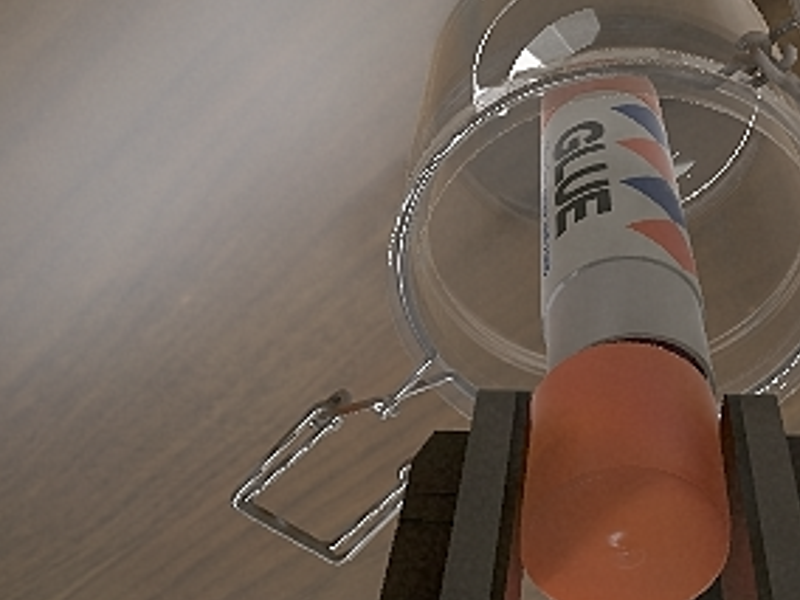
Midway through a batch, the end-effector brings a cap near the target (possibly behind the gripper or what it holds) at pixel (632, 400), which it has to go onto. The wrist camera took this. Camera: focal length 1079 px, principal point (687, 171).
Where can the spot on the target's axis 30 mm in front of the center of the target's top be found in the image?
(650, 563)
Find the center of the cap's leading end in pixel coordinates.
(623, 419)
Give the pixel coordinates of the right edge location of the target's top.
(716, 389)
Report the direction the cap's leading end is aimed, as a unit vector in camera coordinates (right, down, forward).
[-0.06, -0.44, 0.89]
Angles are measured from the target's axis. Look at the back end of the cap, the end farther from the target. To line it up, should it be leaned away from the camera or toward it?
Away
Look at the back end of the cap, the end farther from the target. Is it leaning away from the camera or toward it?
Toward it
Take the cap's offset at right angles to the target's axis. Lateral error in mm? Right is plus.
-1.6 mm
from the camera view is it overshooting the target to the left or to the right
to the left
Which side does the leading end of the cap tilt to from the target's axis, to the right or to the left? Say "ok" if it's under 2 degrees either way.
Right
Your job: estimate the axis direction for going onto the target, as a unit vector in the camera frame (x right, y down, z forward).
[-0.12, -0.49, 0.86]
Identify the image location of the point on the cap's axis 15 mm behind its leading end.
(624, 492)
